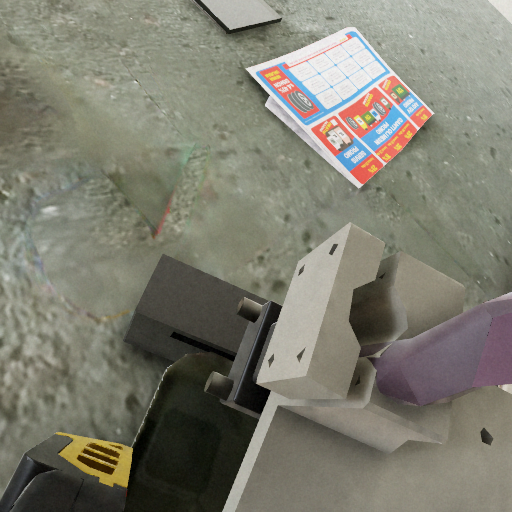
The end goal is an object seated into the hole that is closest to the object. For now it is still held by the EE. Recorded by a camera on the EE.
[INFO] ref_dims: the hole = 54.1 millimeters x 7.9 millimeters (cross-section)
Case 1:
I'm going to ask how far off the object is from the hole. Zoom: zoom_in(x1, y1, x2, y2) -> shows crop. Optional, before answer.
zoom_in(110, 252, 370, 512)
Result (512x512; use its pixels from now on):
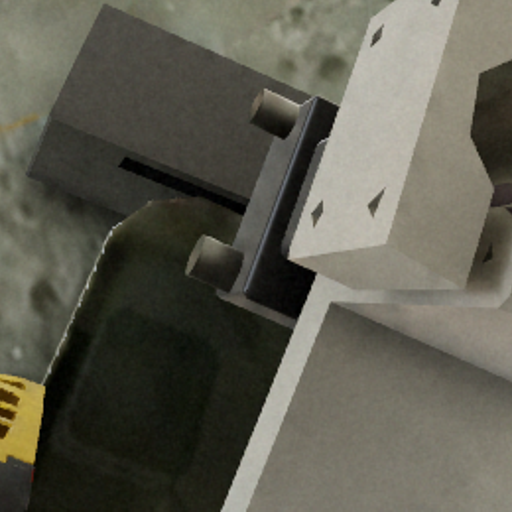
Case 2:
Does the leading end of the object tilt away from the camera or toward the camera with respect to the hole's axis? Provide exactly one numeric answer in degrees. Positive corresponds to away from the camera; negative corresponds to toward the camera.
-1
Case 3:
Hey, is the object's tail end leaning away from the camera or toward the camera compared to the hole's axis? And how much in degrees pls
1° away
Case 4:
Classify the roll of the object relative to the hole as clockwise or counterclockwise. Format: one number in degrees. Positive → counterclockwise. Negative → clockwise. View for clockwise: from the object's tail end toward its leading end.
0
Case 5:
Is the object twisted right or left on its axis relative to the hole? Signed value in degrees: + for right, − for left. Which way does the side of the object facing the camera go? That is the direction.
0
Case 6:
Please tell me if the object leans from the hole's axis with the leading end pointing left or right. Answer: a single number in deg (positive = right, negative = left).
1
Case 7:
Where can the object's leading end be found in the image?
[241, 217]
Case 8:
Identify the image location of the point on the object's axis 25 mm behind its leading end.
[209, 320]
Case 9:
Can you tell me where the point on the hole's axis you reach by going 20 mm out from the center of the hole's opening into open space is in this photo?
[198, 283]
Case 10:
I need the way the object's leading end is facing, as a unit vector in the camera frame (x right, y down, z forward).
[0.26, -0.78, 0.57]
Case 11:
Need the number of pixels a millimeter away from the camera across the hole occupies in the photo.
1.5
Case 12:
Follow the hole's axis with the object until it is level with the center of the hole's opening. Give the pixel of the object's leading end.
[244, 209]
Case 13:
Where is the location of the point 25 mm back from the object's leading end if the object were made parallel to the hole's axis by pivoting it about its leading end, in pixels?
[211, 321]
